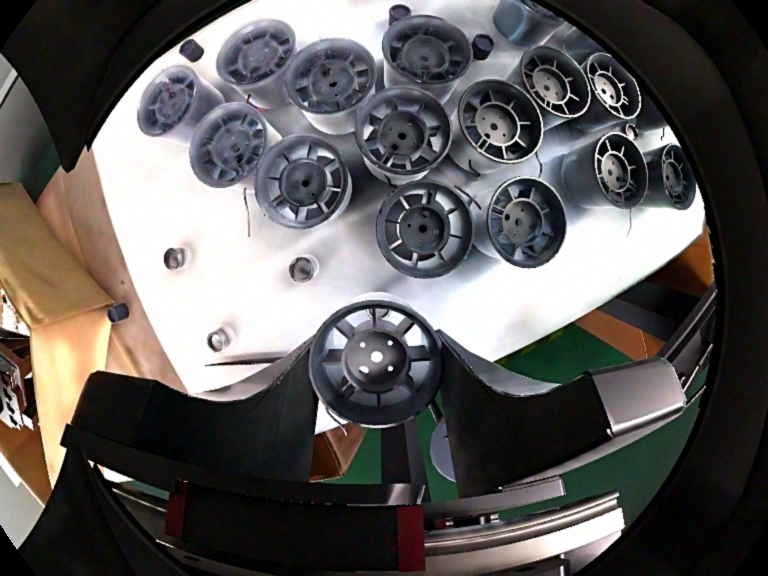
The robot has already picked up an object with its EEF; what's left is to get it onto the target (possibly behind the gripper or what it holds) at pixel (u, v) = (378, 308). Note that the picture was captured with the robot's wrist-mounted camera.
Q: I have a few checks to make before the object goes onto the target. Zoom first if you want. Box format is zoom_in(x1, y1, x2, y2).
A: zoom_in(290, 250, 450, 410)
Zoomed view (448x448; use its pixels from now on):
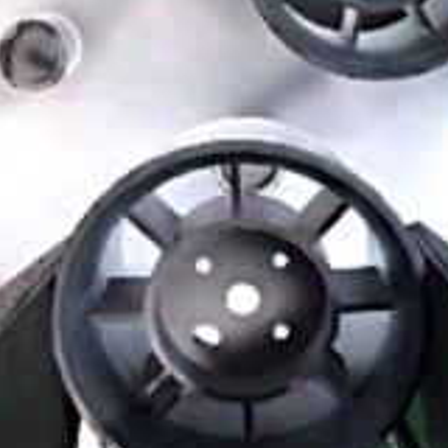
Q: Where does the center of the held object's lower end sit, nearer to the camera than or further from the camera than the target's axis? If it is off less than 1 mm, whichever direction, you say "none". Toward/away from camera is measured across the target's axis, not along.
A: further
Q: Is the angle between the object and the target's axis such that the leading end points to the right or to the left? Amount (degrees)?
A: 0°
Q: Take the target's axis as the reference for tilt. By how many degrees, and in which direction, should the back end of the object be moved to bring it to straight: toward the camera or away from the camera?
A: 6°, away from the camera
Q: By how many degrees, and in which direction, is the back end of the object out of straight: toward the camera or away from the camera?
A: 6°, toward the camera
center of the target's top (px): [248, 164]
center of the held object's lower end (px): [244, 246]
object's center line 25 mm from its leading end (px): [243, 283]
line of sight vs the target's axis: 15°
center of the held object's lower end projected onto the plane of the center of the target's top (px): [246, 187]
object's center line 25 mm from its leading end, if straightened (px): [243, 297]
